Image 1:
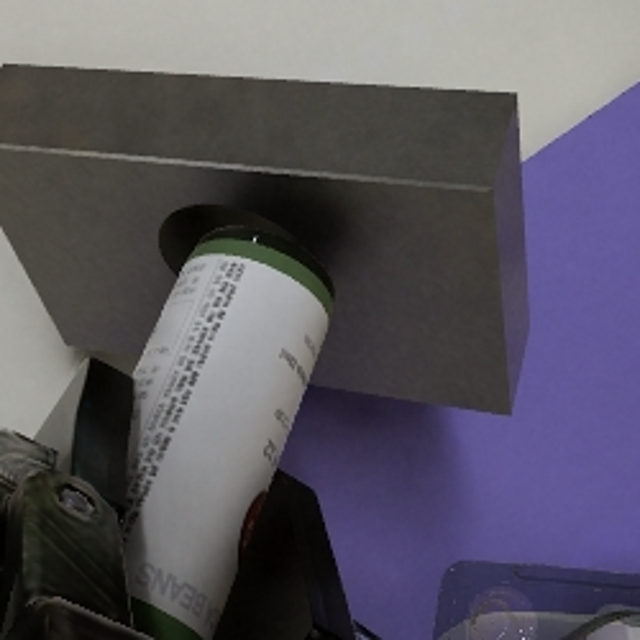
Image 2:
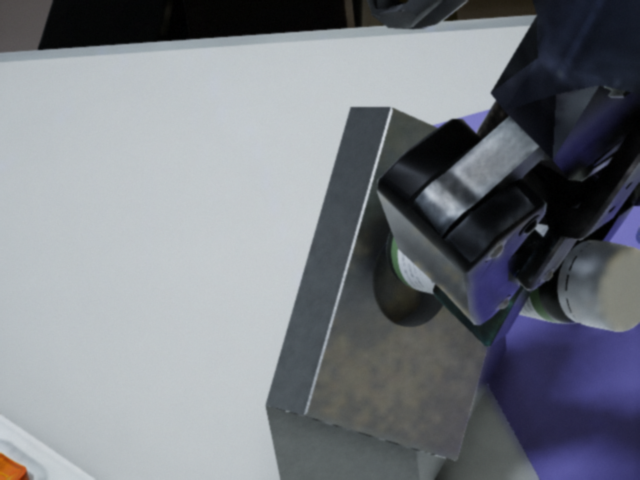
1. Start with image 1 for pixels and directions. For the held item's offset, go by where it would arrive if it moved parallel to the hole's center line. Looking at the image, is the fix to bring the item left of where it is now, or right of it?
The fix is to bring it left.
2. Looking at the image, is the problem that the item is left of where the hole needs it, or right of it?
It's right of it.
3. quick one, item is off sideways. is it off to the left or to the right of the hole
to the right
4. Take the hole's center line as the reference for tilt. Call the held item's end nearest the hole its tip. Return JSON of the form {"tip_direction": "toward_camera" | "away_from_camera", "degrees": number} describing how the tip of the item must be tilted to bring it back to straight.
{"tip_direction": "away_from_camera", "degrees": 5}
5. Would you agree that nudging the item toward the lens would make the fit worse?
Yes
